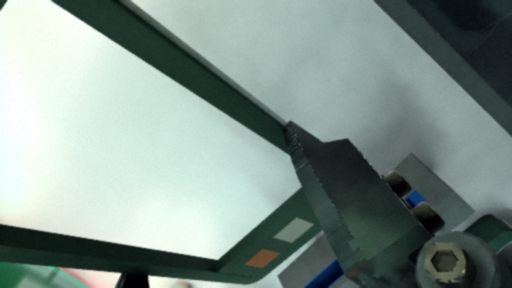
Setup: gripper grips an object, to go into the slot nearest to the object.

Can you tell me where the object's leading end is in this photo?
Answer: [305, 235]
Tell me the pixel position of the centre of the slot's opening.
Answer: [358, 251]
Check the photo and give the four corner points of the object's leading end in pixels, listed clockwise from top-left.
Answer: [253, 269], [355, 185], [364, 196], [259, 282]
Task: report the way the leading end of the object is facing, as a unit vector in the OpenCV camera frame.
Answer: [0.59, 0.36, 0.73]
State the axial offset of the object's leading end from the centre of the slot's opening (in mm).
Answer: 36 mm
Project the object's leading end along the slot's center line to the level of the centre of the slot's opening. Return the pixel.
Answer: [340, 245]
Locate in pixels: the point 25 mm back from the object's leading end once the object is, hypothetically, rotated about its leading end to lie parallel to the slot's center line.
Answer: [274, 226]
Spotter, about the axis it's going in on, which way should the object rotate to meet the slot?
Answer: Counterclockwise
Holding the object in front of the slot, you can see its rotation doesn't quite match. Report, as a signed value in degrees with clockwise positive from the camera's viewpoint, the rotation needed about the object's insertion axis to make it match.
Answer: -1.8 degrees
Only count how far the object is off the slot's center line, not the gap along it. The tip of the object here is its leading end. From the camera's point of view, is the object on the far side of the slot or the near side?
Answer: The far side
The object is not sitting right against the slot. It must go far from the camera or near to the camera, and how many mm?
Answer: Near to the camera, by 11 mm.
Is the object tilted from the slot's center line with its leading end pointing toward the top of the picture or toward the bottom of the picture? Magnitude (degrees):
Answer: Down, 1.4°
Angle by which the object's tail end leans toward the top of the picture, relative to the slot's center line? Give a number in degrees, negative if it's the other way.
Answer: 1.4
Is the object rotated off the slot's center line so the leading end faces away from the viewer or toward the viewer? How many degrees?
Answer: Away, 4.5°
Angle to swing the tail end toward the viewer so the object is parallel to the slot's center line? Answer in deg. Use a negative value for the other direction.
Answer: -4.5
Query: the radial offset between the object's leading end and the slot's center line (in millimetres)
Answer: 11 mm
